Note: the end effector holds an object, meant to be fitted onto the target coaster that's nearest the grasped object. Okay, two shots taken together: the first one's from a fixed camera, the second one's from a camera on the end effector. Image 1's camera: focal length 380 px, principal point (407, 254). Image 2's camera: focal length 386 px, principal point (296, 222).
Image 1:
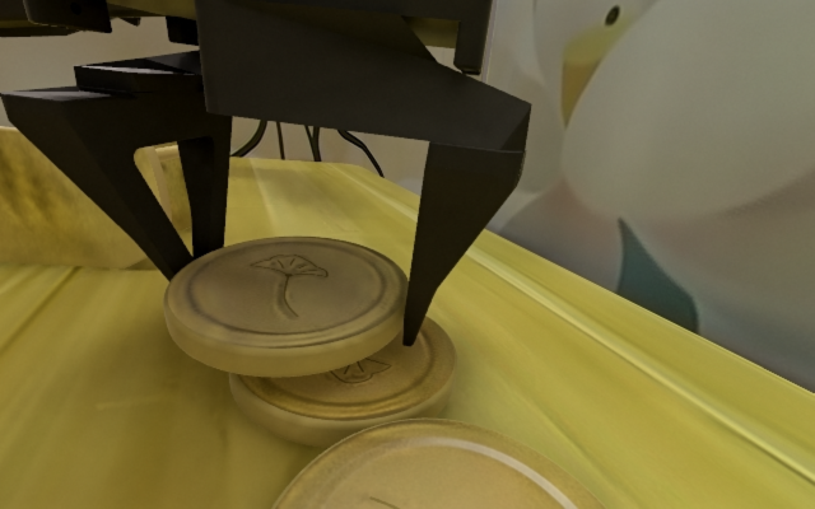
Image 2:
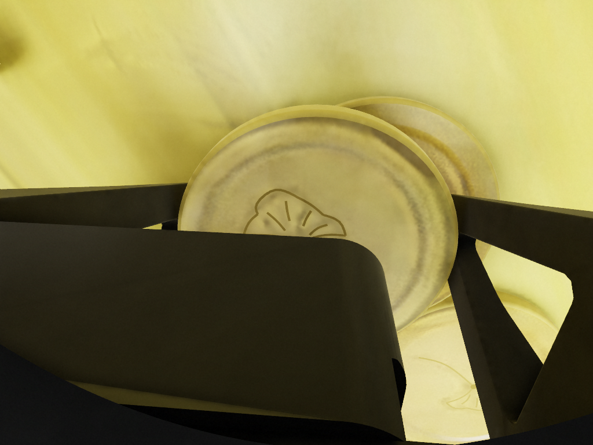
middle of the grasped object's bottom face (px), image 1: (297, 300)
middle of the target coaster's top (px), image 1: (349, 341)
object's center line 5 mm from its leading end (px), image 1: (297, 288)
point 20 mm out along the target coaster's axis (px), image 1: (352, 291)
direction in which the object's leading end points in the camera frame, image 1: [-0.10, 0.91, 0.41]
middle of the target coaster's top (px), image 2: (376, 223)
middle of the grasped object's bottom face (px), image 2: (315, 237)
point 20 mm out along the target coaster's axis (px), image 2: (383, 251)
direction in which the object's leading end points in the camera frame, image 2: [0.07, -0.47, 0.88]
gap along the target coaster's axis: 12.8 mm
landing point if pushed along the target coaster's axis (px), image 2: (316, 220)
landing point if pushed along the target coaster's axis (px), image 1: (297, 331)
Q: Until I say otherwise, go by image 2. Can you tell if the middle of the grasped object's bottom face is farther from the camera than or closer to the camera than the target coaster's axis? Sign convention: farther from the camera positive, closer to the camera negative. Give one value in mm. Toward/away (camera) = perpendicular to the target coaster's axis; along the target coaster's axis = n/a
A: -3.0
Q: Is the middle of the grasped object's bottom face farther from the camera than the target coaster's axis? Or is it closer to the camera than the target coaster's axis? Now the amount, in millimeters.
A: closer, 3.0 mm
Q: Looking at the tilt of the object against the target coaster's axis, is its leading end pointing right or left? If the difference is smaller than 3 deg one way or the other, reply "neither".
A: neither
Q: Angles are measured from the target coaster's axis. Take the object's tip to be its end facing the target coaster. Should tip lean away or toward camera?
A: away
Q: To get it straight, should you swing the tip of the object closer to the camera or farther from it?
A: farther
